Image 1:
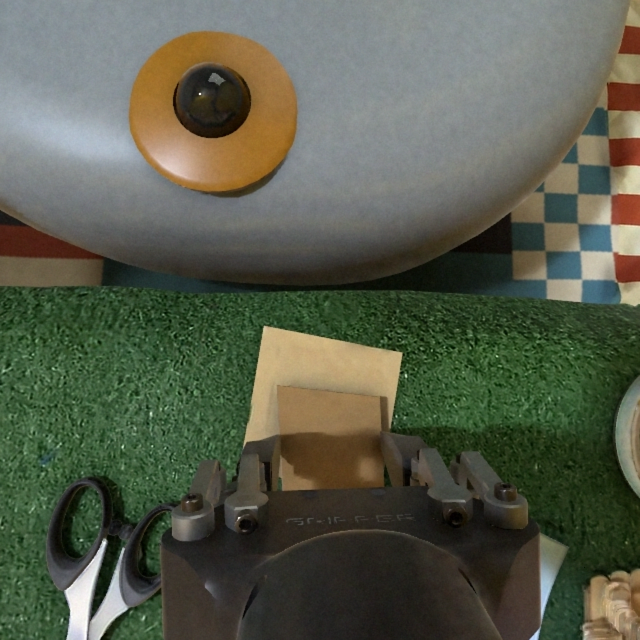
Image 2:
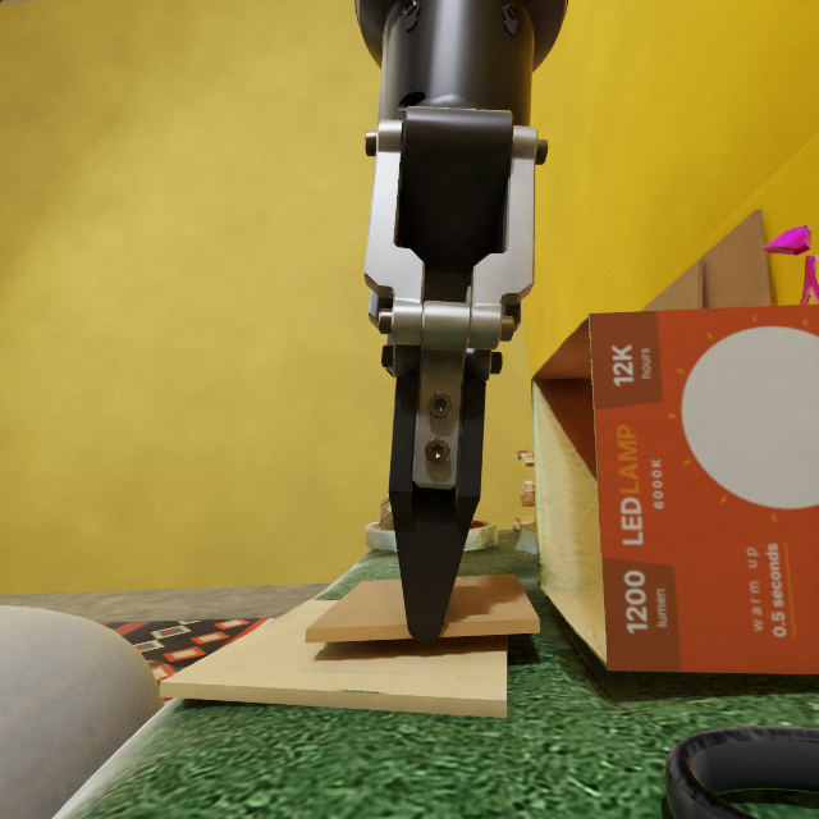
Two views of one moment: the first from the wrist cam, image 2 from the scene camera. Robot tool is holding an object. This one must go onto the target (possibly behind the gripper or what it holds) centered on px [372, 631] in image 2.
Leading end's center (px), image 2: (429, 608)
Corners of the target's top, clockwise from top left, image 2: (159, 684), (303, 598), (509, 597), (507, 697)
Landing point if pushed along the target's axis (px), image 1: (329, 441)

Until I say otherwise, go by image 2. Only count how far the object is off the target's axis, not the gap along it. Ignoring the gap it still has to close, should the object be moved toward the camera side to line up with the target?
Yes

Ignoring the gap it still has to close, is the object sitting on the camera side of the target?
No
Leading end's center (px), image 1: (329, 443)
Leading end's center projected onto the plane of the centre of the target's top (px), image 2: (430, 625)
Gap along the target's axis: 4.5 mm
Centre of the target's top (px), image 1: (322, 409)
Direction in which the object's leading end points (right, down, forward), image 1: [-0.02, 0.07, 1.00]
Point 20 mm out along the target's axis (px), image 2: (369, 556)
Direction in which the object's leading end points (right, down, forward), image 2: [0.04, 0.99, -0.14]
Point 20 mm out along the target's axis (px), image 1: (323, 413)

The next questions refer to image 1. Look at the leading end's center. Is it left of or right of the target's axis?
Right

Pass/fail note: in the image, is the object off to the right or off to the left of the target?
Off to the right
